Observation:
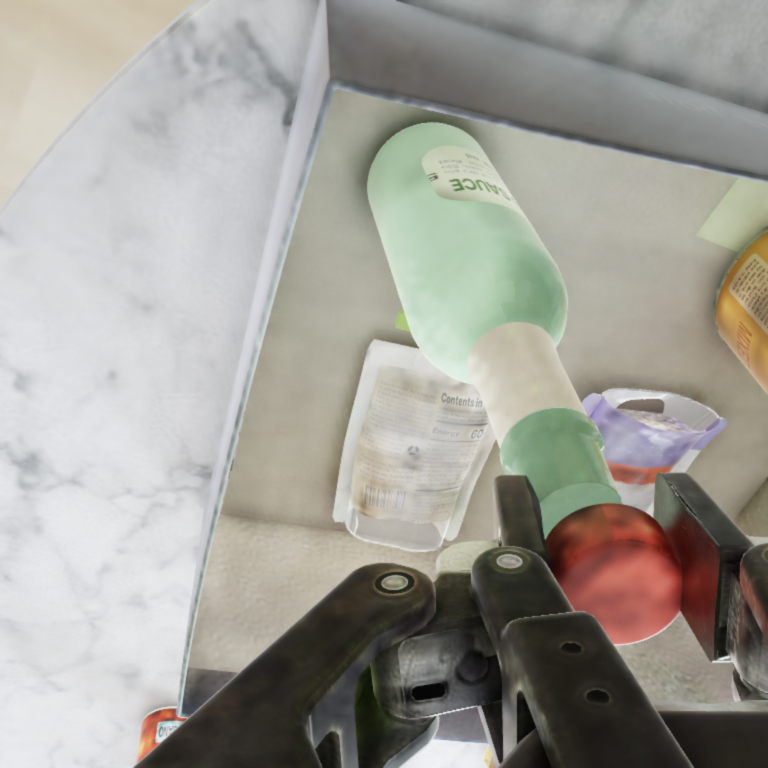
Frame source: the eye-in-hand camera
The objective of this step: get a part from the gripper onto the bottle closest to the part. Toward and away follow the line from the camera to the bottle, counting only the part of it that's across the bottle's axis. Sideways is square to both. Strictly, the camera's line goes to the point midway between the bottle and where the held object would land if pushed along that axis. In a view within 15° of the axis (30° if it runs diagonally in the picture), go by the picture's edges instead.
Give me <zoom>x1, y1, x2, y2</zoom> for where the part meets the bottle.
<zoom>450, 440, 670, 660</zoom>
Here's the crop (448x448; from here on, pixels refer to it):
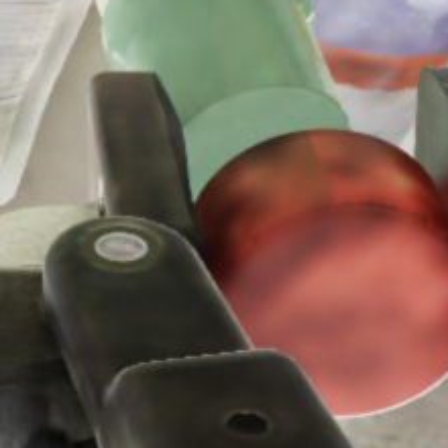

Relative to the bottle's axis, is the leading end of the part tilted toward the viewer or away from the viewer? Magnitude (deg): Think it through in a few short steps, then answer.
Leading end at (314, 235)
10 mm back along its center line: (338, 296)
If it were straight, that would be at (346, 315)
The difference has a component of 17.1 px toward the viewer
At about 6.08 px/mm, that's 17.1 / 6.08 = 2.8 mm
Its rear end leans asin(2.8 / 10) = 16° that way, so its leading end points away from the viewer
So: 16 degrees away

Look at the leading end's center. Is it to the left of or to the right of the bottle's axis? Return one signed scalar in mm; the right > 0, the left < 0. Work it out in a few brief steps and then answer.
Leading end at (314, 235), bottle at (258, 154)
Gap along the axis ≈ 12.1 mm
Pushed straight on, it lands at (279, 148)
Its miss has a component of 21.9 px to the right
Scale that way ≈ 9.34 px/mm
Offset = 21.9 / 9.34 = 2.3 mm
So: 2.3

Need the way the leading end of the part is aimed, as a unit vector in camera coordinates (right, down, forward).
[0.03, -0.39, 0.92]
